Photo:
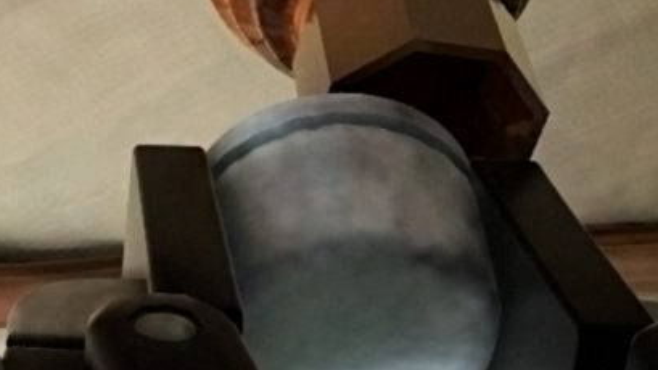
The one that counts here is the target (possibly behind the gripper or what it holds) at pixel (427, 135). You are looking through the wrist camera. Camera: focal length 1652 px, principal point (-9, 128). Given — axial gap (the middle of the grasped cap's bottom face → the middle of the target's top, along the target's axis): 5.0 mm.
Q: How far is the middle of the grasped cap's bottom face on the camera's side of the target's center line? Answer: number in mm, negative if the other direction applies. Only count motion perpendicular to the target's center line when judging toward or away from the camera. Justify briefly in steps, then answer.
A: Leading end at (326, 206), target at (427, 135)
Gap along the axis ≈ 5.0 mm
Pushed straight on, it lands at (321, 175)
Its miss has a component of 17.4 px away from the camera
Scale that way ≈ 7.47 px/mm
Offset = 17.4 / 7.47 = 2.3 mm
Answer: -2.3

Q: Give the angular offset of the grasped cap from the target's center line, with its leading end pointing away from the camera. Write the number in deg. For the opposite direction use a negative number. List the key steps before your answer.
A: Leading end at (326, 206)
20 mm back along its center line: (352, 347)
If it were straight, that would be at (352, 344)
The difference has a component of 2.7 px away from the camera
At about 7.68 px/mm, that's 2.7 / 7.68 = 0.4 mm
Its rear end leans asin(0.4 / 20) = 1° that way, so its leading end points toward the camera
Answer: -1

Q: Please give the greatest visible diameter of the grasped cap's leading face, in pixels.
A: 293 px

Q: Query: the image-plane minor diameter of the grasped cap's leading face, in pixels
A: 215 px

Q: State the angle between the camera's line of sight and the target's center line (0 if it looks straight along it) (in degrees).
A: 39°
